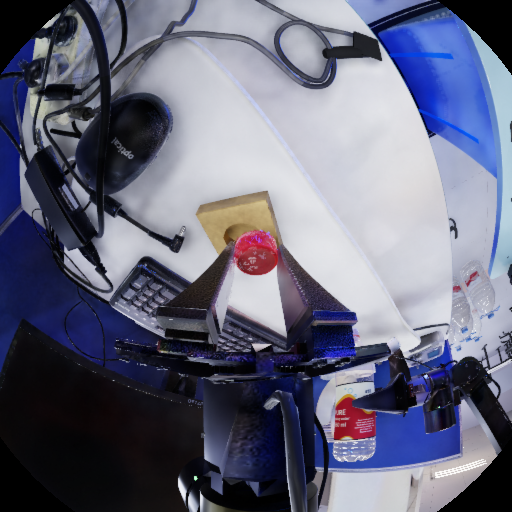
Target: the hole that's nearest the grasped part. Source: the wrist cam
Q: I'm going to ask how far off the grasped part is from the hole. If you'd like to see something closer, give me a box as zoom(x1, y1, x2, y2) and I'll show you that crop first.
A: zoom(220, 150, 350, 280)
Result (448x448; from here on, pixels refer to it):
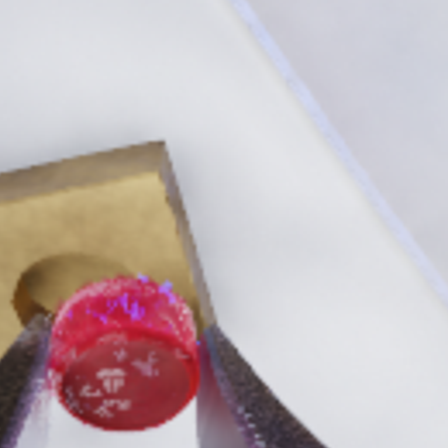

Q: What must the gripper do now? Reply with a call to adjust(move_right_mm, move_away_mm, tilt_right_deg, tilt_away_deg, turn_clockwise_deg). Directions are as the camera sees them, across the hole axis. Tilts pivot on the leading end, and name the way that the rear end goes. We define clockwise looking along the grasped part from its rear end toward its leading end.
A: adjust(-10.2, 13.1, -7, 5, 0)
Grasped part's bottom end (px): (121, 326)
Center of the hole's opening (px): (81, 306)
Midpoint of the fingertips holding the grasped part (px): (126, 331)
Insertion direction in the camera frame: [0.11, -0.73, 0.67]
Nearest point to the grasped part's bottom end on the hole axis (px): (70, 357)
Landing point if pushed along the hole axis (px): (129, 276)
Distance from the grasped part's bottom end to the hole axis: 16.6 mm
